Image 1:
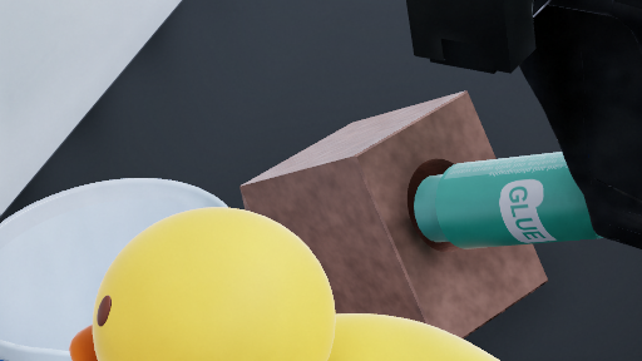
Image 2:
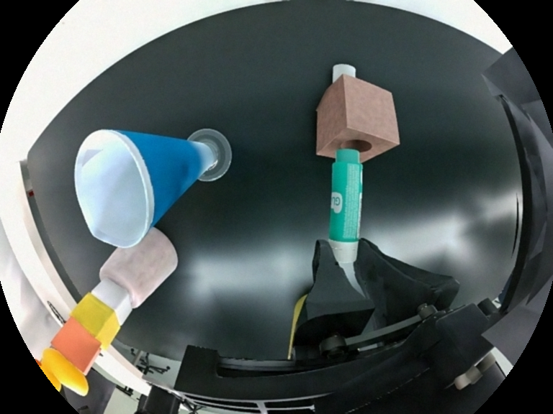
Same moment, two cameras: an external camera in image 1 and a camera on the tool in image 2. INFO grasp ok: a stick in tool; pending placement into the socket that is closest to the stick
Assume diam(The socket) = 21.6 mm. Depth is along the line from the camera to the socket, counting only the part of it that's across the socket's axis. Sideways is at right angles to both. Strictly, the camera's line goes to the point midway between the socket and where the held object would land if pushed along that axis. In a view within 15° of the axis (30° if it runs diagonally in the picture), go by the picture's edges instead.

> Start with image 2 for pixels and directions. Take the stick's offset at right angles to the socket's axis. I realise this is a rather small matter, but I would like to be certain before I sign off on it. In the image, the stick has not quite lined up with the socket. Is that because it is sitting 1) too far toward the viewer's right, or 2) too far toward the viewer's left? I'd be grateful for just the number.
2
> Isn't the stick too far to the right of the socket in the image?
No
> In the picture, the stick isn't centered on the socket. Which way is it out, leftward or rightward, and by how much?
Leftward, 6.1 mm
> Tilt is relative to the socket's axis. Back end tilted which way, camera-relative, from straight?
Away from the camera.
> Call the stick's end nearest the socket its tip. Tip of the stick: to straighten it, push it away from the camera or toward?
Away
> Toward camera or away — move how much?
5.4 mm away from the camera.
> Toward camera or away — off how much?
5.4 mm toward the camera.
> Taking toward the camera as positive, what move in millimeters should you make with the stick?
-5.4 mm
